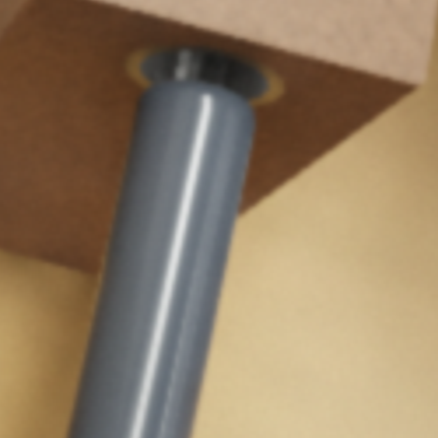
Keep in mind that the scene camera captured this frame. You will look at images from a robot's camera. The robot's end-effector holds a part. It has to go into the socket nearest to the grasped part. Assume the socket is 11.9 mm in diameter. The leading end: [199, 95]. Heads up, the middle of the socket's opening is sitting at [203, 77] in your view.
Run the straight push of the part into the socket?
Yes. It's lined up and straight, so slide it straight in.
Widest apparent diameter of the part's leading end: 117 px
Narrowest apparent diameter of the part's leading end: 38 px
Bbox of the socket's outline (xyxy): [139, 51, 269, 102]
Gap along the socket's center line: 1.9 mm
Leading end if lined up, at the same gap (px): [200, 95]
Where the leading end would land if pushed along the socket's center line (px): [203, 77]
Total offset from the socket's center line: 0.1 mm
